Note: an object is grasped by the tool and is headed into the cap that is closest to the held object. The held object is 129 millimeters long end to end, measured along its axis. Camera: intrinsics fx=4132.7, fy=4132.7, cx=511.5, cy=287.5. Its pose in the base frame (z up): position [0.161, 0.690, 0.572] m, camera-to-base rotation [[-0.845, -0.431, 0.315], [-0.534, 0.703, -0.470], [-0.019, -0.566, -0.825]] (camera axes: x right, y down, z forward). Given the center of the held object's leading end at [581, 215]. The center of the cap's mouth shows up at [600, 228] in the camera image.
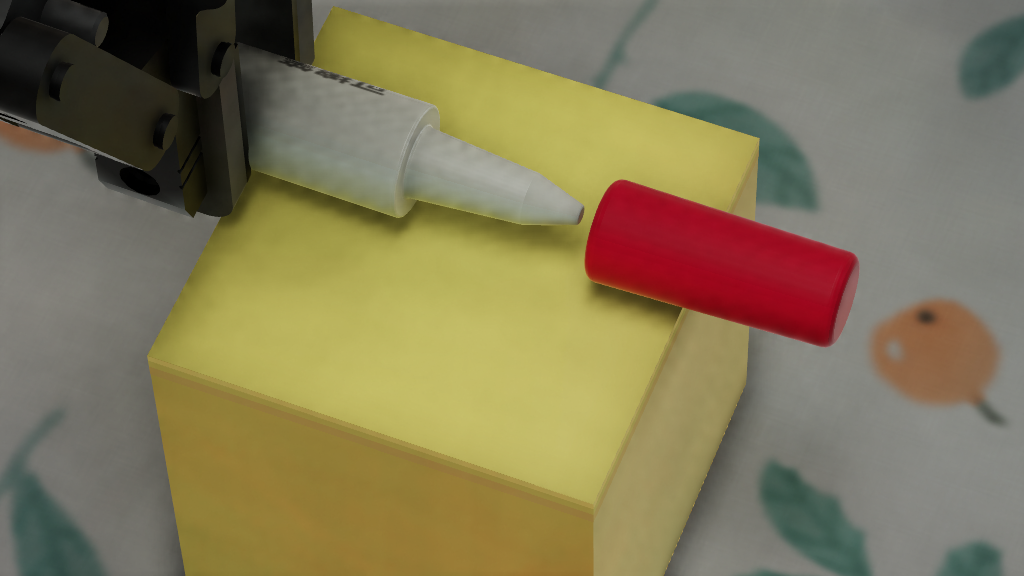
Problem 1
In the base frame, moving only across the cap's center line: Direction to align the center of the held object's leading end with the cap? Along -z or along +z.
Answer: -z
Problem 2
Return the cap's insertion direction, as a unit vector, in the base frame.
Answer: [-0.98, -0.19, 0.01]
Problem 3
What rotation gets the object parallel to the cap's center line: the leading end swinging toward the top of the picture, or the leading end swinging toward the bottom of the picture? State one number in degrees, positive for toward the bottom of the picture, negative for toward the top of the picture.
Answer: -1
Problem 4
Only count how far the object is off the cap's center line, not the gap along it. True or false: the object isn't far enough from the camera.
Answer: True
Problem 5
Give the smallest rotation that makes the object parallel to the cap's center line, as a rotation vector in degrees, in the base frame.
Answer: [0, 1, 1]
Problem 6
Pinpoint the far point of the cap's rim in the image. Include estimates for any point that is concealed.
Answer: [609, 230]
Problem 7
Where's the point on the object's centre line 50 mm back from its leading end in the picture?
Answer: [269, 113]
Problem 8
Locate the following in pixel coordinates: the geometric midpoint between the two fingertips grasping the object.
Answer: [206, 96]
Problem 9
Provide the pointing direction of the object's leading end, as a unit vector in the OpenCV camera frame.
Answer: [0.92, 0.31, -0.23]
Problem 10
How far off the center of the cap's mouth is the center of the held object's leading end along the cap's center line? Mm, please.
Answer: 3.0 mm
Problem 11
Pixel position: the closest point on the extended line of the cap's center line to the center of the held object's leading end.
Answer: [581, 222]
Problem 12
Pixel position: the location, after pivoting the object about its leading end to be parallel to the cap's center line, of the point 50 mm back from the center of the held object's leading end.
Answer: [267, 120]
